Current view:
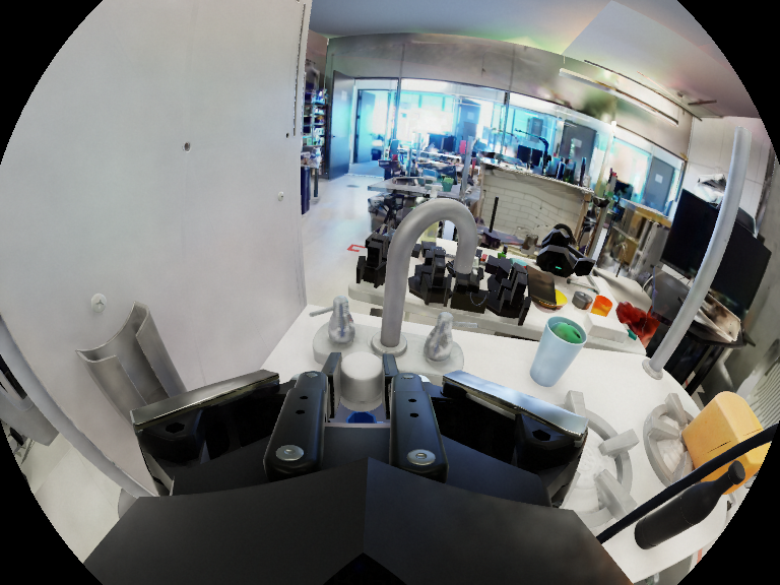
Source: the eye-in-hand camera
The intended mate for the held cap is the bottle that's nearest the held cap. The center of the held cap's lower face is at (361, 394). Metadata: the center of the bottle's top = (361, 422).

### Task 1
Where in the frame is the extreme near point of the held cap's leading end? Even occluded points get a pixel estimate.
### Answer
(361, 412)
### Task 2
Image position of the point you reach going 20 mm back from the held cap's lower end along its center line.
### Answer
(361, 368)
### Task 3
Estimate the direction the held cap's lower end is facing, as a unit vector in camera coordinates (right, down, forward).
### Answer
[-0.08, 0.88, 0.47]
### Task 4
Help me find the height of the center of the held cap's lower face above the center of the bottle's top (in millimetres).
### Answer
28.5 mm
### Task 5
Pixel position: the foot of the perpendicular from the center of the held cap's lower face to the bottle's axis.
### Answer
(361, 395)
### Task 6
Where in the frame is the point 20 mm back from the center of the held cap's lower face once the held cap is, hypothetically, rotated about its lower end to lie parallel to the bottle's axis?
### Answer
(361, 370)
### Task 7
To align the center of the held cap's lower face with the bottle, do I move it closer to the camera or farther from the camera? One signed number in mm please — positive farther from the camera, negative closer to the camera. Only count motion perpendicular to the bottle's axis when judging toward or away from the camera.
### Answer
-0.7
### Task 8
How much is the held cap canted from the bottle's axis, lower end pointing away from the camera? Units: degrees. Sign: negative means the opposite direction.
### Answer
-3.3
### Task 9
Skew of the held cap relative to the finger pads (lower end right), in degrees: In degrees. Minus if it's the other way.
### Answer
-1.2
